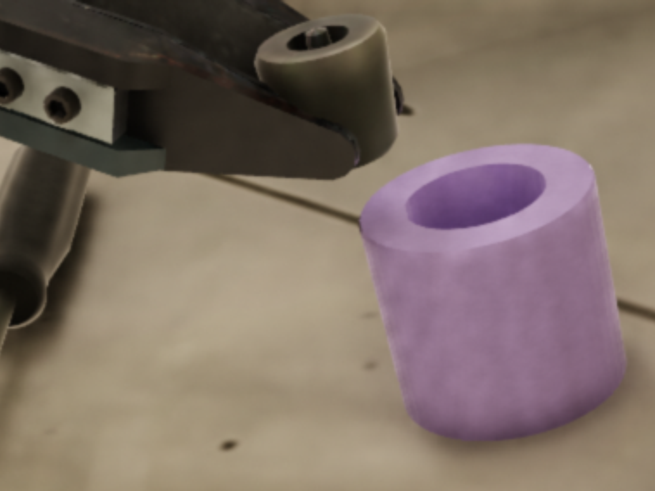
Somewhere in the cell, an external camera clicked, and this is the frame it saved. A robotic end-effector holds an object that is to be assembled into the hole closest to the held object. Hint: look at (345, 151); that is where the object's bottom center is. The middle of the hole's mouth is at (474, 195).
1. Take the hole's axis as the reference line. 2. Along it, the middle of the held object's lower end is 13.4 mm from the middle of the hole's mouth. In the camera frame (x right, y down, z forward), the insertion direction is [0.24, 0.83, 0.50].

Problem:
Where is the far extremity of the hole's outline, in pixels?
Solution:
(466, 168)
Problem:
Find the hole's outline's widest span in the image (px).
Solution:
144
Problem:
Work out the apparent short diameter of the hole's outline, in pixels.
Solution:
59
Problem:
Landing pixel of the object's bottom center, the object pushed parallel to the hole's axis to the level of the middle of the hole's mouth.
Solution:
(364, 227)
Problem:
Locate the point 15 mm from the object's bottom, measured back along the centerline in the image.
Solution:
(323, 61)
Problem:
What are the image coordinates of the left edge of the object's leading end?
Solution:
(290, 164)
